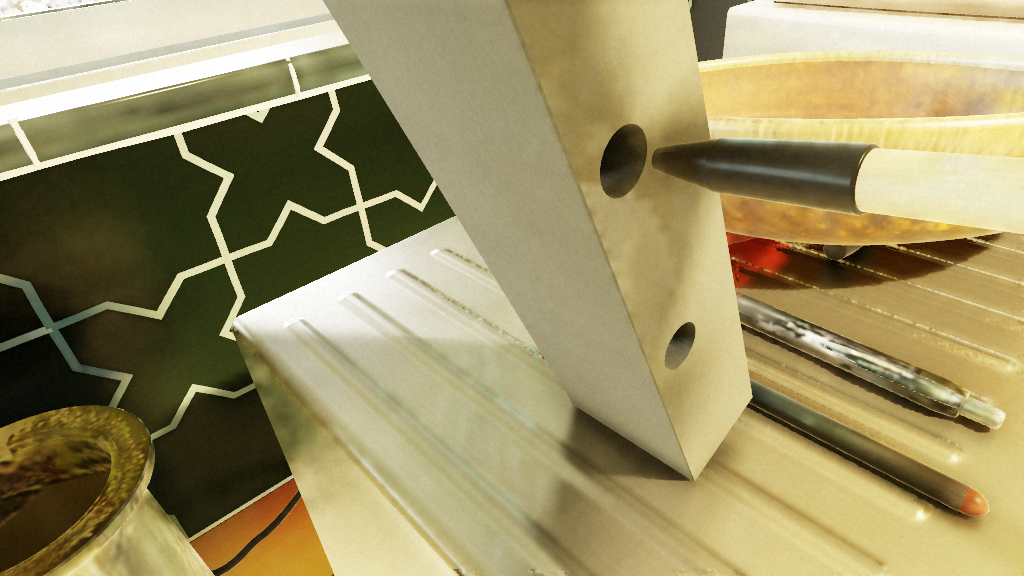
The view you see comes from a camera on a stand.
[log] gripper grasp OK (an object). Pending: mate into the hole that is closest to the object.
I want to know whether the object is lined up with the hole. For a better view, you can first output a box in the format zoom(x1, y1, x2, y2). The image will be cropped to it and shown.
zoom(530, 0, 860, 330)
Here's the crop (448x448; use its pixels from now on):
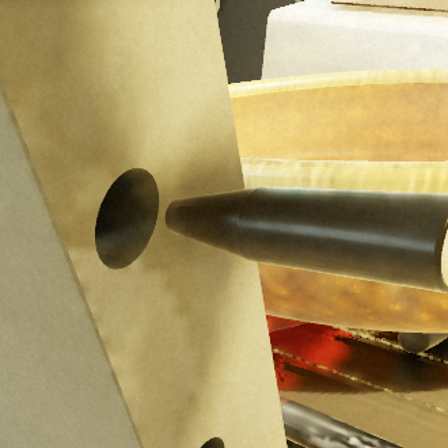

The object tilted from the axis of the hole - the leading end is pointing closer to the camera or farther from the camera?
farther

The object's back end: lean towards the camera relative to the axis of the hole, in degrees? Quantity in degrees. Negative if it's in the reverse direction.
7

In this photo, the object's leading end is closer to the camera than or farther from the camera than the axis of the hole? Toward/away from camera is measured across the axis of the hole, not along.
farther
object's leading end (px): [173, 215]
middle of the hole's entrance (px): [127, 219]
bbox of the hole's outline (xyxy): [94, 167, 159, 269]
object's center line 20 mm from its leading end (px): [323, 230]
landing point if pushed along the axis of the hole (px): [140, 207]
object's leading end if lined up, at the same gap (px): [160, 228]
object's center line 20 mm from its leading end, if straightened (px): [326, 255]
